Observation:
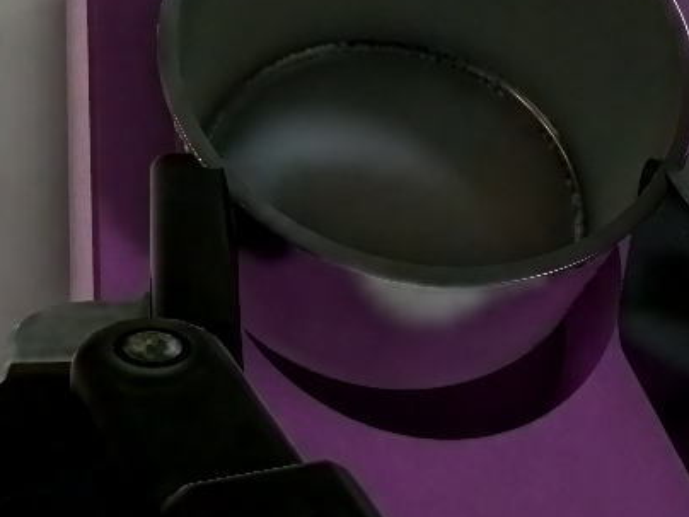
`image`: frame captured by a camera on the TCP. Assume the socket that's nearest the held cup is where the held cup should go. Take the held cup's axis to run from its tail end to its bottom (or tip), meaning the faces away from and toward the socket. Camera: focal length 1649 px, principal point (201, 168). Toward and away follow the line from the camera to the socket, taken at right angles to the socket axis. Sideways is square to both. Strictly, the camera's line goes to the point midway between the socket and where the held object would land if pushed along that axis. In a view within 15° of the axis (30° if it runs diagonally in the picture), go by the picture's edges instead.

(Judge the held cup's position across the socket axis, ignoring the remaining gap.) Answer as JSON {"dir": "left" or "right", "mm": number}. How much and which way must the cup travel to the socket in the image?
{"dir": "right", "mm": 5}
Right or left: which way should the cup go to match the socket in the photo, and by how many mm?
Right, 5 mm
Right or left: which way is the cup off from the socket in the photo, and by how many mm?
Left, 5 mm
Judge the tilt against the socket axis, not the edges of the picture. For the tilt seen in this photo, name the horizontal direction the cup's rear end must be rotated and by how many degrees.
Right, 8°
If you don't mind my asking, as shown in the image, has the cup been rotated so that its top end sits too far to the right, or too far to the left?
Its top end sits 8° too far to the left.
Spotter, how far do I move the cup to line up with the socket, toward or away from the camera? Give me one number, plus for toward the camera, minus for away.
-4 mm
